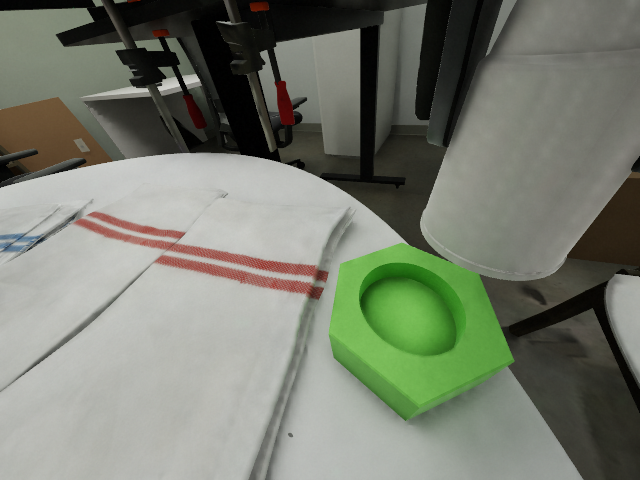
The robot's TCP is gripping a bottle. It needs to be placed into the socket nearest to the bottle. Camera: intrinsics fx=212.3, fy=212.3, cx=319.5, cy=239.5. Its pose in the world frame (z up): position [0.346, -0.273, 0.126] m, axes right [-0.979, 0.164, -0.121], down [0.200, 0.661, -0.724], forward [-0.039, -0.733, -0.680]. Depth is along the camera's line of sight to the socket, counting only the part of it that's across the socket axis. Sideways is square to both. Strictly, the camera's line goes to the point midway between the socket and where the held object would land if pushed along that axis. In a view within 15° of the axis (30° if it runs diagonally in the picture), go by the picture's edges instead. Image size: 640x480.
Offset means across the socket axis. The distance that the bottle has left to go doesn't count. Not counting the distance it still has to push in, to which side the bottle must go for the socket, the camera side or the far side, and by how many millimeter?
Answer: To the camera side, 22.3 mm.
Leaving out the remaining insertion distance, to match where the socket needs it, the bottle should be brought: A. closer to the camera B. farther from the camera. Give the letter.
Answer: A
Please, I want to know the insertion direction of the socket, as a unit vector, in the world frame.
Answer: [0.00, 0.00, -1.00]
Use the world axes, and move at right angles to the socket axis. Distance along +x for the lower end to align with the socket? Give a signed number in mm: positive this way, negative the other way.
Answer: 26.5
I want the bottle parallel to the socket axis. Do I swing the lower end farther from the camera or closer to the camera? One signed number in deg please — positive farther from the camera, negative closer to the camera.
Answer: 0
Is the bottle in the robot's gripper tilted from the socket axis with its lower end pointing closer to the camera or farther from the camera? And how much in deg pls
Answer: 0°
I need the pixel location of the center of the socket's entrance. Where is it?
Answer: (408, 301)
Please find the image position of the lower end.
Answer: (482, 233)
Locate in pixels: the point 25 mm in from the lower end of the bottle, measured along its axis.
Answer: (514, 172)
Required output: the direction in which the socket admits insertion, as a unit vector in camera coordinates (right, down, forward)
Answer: [0.12, 0.72, 0.68]
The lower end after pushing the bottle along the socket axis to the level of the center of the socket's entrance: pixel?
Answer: (456, 281)
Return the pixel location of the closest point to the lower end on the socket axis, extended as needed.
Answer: (422, 255)
